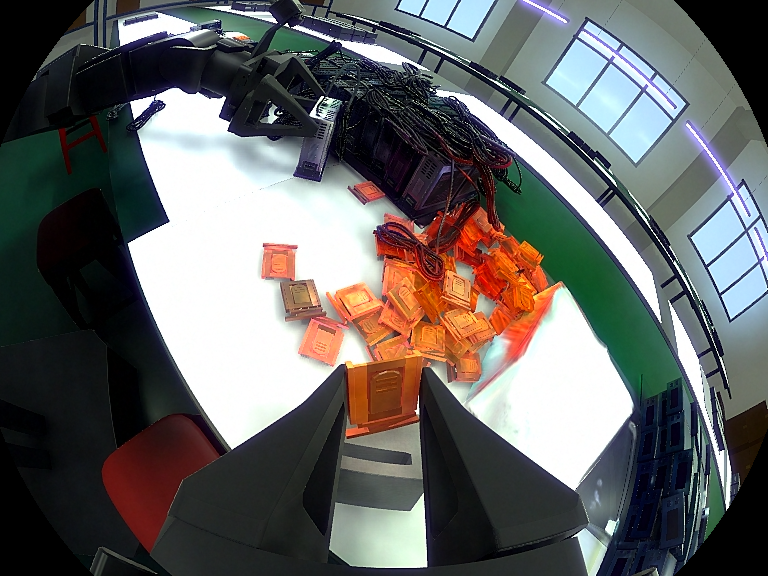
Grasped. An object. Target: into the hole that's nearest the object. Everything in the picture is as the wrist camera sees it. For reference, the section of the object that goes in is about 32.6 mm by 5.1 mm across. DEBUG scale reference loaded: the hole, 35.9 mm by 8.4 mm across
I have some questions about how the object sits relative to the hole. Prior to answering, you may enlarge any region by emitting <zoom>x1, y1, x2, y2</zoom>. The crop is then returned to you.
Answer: <zoom>310, 310, 490, 490</zoom>
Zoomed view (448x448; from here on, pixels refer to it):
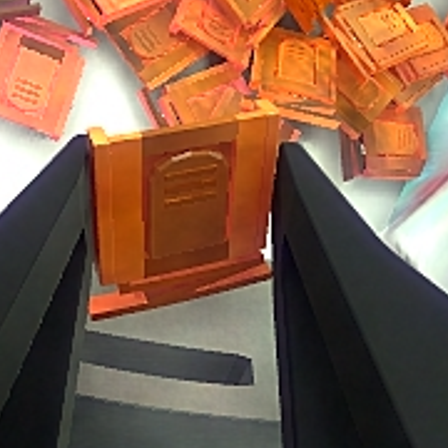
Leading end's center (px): (180, 294)
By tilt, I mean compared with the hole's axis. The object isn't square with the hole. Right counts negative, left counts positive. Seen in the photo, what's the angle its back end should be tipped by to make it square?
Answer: -12°
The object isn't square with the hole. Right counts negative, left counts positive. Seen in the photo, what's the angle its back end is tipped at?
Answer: 12°
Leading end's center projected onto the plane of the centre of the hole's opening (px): (159, 350)
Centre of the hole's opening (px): (159, 359)
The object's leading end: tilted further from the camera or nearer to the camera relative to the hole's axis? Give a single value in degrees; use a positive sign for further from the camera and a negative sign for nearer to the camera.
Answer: +3
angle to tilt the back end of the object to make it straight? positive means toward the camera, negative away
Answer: -3°
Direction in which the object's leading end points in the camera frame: [-0.02, 0.95, 0.30]
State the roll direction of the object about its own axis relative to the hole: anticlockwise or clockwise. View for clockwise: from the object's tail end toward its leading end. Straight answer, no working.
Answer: Anticlockwise
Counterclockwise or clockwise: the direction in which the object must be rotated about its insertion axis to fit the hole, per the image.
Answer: clockwise
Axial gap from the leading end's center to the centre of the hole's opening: 16.4 mm
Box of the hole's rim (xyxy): [62, 328, 254, 385]
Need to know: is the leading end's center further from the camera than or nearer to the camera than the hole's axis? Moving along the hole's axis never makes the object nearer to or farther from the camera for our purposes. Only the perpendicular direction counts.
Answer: Further
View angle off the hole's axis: 40°
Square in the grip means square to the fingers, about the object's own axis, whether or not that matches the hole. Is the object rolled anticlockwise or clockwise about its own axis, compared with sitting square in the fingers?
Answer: Anticlockwise
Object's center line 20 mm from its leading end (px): (183, 206)
